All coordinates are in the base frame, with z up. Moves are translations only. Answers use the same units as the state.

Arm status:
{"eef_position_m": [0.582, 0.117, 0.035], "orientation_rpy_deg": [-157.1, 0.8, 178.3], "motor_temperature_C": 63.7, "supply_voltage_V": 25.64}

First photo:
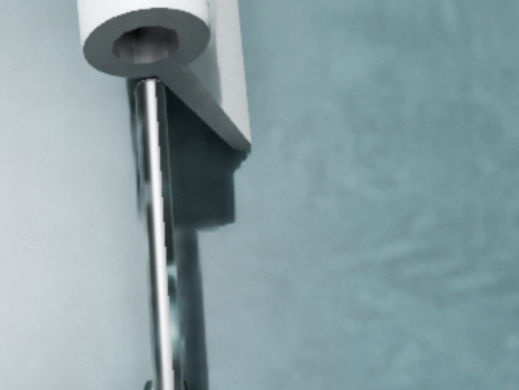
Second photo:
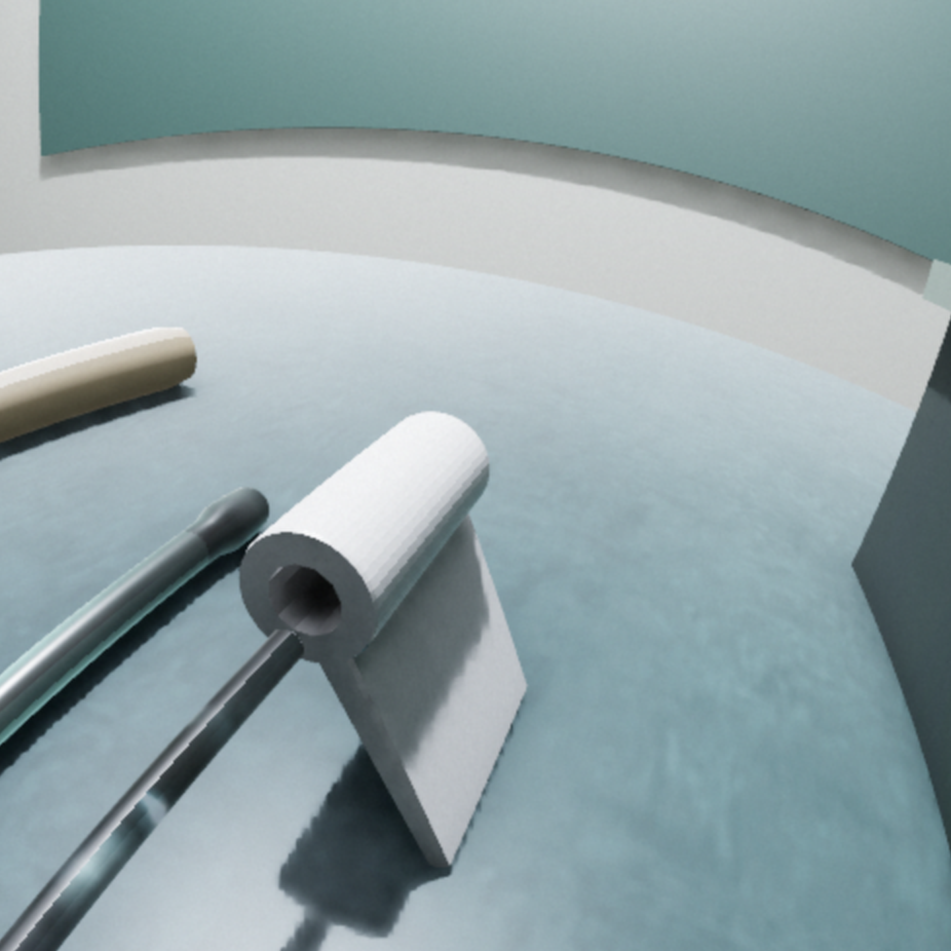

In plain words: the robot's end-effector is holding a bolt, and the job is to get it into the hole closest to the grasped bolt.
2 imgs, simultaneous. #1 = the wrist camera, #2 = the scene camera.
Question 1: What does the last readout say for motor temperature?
63.7 C
